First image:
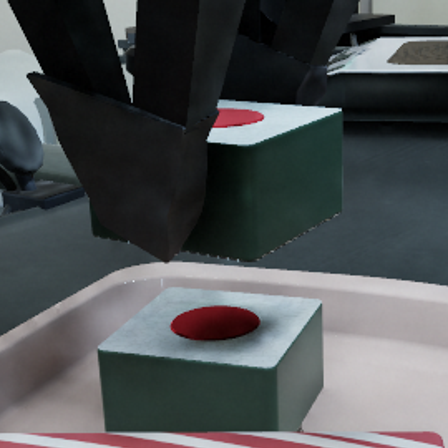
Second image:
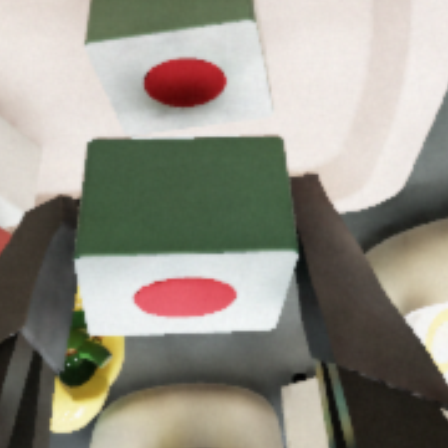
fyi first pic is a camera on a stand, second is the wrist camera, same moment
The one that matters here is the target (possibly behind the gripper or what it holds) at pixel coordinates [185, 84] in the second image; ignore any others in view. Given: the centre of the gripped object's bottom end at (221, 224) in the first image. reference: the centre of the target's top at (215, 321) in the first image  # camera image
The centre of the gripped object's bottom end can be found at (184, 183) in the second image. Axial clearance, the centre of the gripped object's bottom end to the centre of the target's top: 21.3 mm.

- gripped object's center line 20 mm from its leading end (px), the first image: (216, 124)
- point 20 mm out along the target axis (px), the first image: (210, 228)
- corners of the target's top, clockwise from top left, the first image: (91, 348), (167, 284), (325, 297), (274, 367)
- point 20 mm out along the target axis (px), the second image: (186, 169)
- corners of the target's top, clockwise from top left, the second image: (80, 45), (256, 19), (275, 118), (125, 139)
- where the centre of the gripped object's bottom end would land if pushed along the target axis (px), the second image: (183, 92)
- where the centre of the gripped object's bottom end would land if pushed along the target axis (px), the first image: (226, 324)

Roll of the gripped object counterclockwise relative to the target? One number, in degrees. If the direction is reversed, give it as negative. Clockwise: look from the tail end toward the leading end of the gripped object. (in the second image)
-12.4

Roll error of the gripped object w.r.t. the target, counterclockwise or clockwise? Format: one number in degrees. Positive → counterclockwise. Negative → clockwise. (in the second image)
-12.4

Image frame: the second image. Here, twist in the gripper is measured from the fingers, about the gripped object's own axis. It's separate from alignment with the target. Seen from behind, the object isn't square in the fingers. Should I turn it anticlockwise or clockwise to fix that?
anticlockwise

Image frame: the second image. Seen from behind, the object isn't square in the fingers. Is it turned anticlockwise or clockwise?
clockwise

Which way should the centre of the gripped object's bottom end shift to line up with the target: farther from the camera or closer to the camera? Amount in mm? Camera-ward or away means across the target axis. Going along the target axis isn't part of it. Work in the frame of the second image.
closer, 3 mm

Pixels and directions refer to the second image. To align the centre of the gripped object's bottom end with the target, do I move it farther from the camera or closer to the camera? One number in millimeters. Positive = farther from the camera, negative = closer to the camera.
-3

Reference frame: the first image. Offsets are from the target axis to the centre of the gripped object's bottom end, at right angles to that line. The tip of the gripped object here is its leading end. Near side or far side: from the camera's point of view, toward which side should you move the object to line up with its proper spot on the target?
Far side
